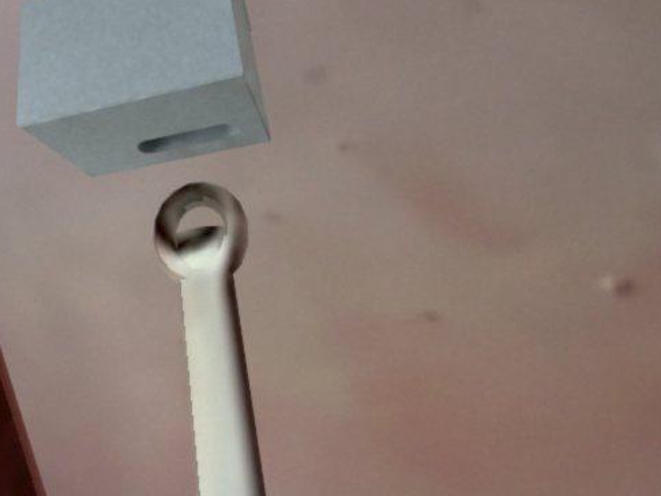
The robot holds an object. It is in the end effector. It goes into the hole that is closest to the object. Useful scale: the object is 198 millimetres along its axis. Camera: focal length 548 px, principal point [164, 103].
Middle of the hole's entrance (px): [187, 139]
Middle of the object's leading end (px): [192, 181]
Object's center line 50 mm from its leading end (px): [215, 377]
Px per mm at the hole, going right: 3.6
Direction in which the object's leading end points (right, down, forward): [-0.07, -0.82, 0.57]
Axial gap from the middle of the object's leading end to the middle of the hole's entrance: 10.0 mm
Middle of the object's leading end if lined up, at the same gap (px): [191, 173]
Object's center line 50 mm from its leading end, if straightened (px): [215, 379]
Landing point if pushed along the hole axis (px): [188, 149]

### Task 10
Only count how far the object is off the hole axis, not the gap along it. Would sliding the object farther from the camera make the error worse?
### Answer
Yes

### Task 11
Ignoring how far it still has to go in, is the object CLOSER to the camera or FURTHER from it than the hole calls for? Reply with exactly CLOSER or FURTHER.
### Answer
FURTHER

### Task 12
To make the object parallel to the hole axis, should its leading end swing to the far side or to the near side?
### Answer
Near side

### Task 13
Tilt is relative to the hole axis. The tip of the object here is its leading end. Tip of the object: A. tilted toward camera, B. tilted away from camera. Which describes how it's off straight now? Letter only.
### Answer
B
